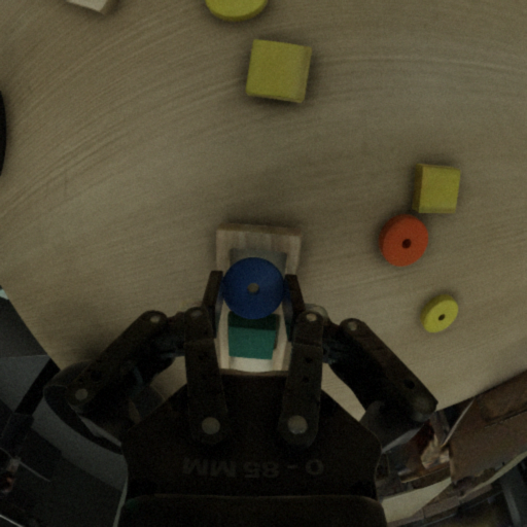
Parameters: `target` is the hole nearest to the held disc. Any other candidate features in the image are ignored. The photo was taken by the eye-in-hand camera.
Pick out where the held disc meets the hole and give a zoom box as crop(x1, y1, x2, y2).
crop(180, 240, 320, 380)
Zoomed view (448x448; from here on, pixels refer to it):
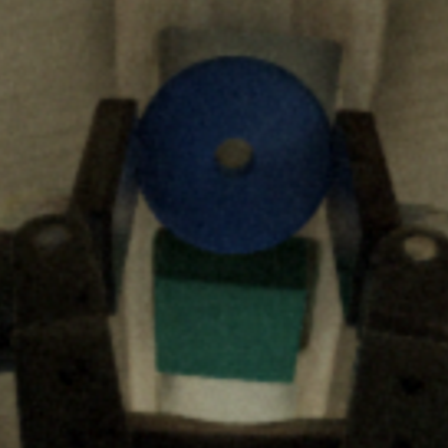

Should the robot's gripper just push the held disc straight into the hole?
Not yet. Swing the held disc's tail end 3 degrees left and 24 degrees away from the camera, pivoting on its leading end. Shift the held disc 2 mm right. Then push it straight in.

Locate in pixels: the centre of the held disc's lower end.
(233, 148)

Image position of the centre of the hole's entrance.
(245, 116)

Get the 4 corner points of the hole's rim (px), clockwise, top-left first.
(151, 25), (350, 40), (329, 199), (151, 184)

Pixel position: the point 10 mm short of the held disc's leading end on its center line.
(234, 157)

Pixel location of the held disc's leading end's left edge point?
(137, 137)

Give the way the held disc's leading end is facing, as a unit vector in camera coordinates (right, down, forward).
[-0.06, -0.09, 0.99]

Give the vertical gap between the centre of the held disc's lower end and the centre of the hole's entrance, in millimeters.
13

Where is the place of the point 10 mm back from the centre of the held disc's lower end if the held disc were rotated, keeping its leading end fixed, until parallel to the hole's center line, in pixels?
(229, 178)

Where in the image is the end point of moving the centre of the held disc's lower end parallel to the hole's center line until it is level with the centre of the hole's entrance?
(237, 115)

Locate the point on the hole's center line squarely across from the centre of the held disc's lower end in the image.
(241, 150)

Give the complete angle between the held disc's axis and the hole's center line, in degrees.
24
